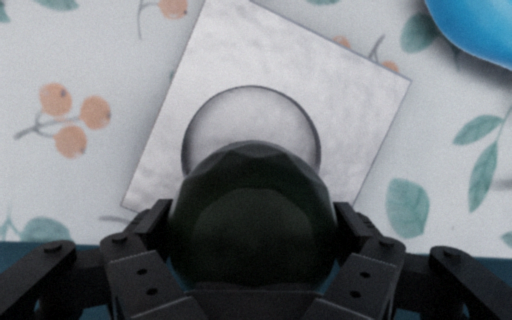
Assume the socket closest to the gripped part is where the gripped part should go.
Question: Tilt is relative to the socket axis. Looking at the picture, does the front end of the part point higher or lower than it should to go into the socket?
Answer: lower

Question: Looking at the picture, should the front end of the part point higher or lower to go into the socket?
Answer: higher

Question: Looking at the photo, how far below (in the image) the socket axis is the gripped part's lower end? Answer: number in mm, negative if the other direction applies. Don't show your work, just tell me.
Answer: 29.0

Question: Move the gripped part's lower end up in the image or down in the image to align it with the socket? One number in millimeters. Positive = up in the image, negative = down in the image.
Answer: 29.0

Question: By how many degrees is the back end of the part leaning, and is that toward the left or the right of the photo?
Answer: 4°, toward the left.

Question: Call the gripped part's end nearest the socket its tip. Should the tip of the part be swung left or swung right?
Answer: It should be swung left.

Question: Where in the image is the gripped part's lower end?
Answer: [252, 209]

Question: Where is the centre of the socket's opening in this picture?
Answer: [252, 157]

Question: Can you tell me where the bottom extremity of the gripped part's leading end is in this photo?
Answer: [253, 278]

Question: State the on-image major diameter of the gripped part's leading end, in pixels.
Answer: 139 px

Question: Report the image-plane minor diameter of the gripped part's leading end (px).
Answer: 137 px

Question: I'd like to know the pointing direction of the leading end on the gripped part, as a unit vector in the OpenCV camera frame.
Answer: [-0.01, -0.05, 1.00]

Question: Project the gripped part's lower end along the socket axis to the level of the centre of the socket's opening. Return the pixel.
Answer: [252, 206]

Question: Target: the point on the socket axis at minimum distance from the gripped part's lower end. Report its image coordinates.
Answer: [253, 158]
